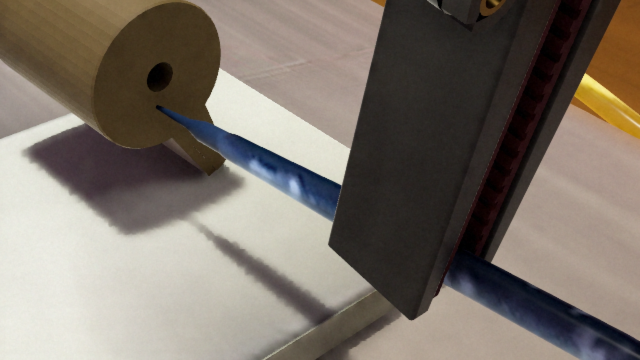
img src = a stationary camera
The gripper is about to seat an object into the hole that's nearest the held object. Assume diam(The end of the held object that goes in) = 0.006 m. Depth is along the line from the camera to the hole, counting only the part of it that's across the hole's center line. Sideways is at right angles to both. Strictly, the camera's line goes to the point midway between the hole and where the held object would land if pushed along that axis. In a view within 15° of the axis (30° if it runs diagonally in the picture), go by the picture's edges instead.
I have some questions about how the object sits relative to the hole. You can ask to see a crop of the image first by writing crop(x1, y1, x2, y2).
crop(100, 40, 250, 190)
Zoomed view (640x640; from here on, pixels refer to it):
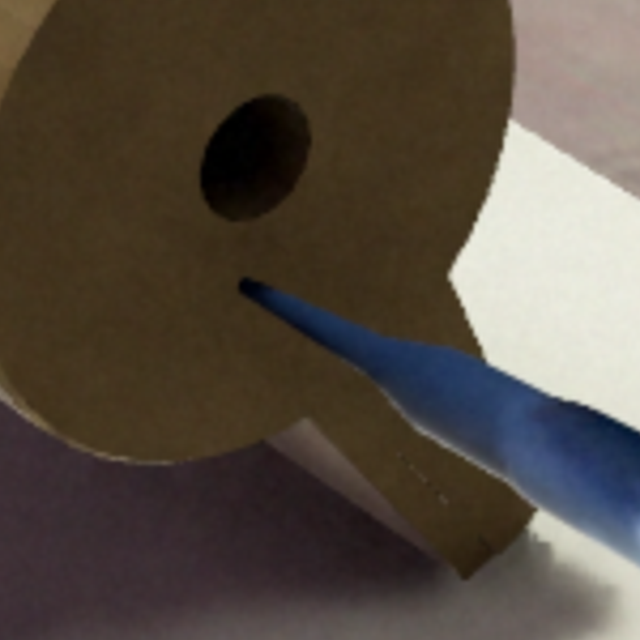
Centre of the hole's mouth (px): (255, 158)
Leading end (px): (245, 285)
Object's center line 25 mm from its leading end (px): (538, 443)
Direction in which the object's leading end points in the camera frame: [-0.70, -0.37, 0.61]
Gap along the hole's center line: 2 mm
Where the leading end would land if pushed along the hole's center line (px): (224, 271)

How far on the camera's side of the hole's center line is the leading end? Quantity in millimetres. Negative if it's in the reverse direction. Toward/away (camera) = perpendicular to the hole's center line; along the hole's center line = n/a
-3

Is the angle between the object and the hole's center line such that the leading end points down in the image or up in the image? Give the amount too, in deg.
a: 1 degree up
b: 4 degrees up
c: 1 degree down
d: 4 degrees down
d

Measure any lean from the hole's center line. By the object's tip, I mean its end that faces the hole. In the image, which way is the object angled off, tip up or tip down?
Tip down

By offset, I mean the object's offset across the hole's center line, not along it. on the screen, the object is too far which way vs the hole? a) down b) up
a

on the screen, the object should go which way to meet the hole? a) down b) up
b

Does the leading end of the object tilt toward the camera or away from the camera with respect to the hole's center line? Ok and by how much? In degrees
Away, 4 degrees

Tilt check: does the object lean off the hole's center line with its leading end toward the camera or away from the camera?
Away
